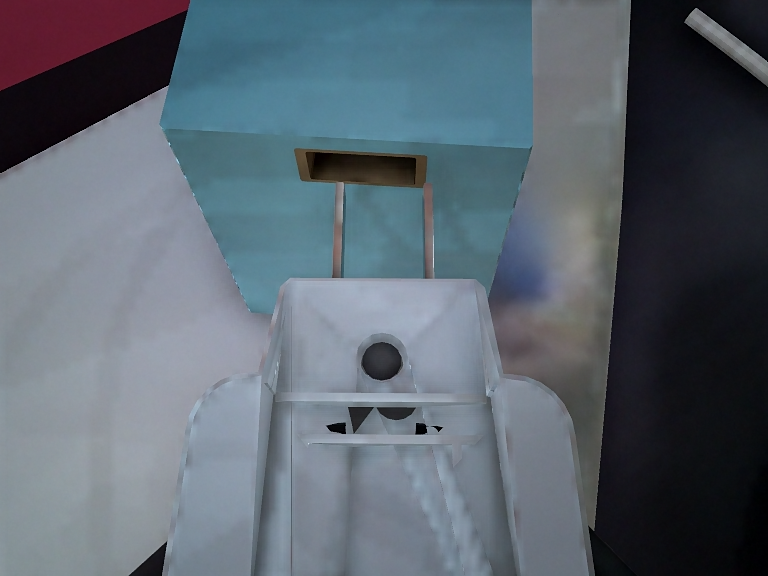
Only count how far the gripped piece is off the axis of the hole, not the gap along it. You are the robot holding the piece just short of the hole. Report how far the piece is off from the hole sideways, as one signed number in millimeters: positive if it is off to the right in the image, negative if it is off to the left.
+3.6 mm
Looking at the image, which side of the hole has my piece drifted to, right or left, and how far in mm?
Right, 3.6 mm
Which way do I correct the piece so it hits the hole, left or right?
left
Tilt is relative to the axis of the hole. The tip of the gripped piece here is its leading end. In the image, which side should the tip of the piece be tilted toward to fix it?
Right
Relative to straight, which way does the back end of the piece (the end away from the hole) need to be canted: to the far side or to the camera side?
Camera side
